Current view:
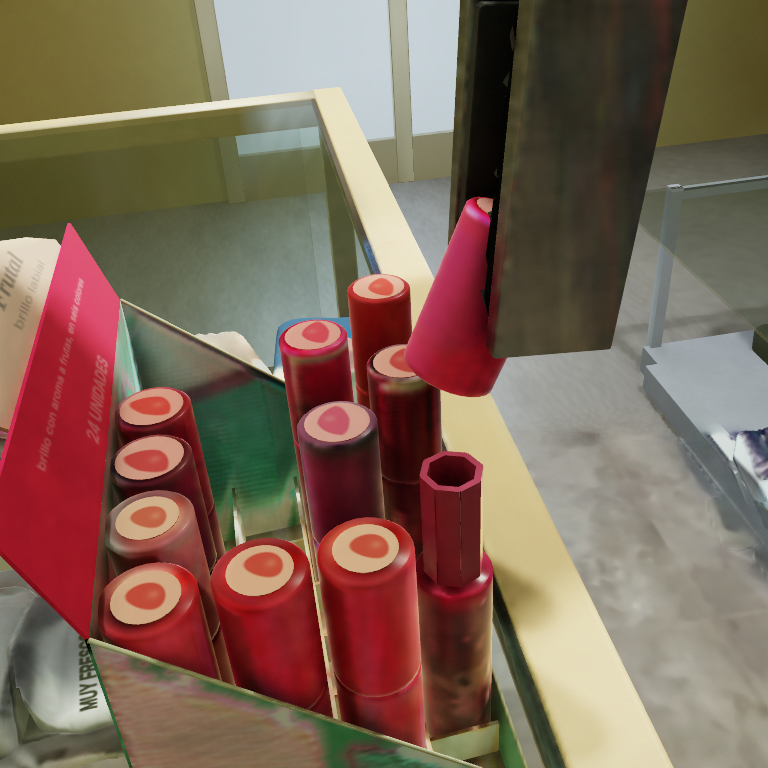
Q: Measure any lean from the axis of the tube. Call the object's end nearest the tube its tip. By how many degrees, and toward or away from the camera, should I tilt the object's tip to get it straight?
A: 7 degrees, away from the camera.
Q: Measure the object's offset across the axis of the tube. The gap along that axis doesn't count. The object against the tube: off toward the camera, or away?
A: toward the camera
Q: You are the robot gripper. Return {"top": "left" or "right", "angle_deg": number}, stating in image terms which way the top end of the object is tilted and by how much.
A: {"top": "right", "angle_deg": 23}
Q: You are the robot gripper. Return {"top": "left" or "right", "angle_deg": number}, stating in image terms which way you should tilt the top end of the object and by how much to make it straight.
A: {"top": "left", "angle_deg": 23}
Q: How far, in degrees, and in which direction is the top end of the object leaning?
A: 23° to the right
